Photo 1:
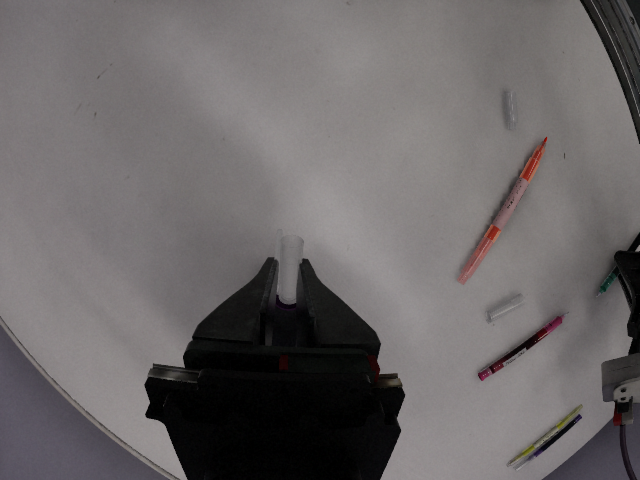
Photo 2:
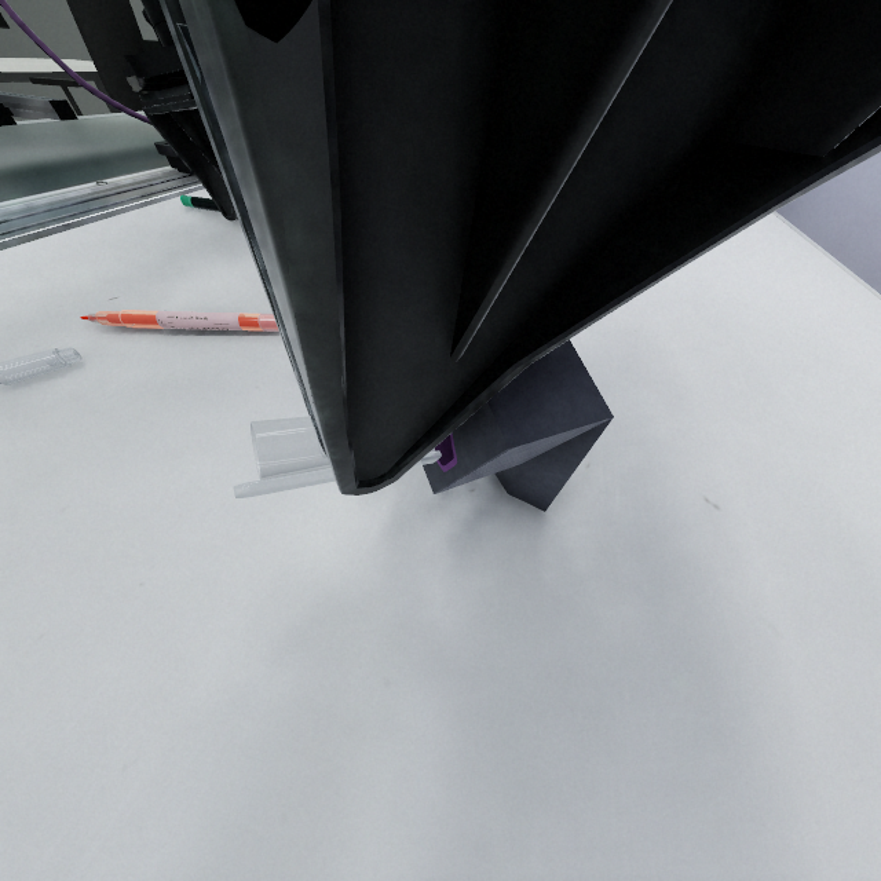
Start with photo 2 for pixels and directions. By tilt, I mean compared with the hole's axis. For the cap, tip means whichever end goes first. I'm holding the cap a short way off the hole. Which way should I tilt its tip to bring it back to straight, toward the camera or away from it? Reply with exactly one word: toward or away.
toward

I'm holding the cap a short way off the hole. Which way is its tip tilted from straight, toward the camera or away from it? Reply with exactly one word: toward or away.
away

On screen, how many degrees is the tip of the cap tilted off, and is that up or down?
4°, down

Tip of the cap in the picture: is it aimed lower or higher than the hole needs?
lower

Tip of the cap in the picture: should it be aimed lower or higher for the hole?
higher
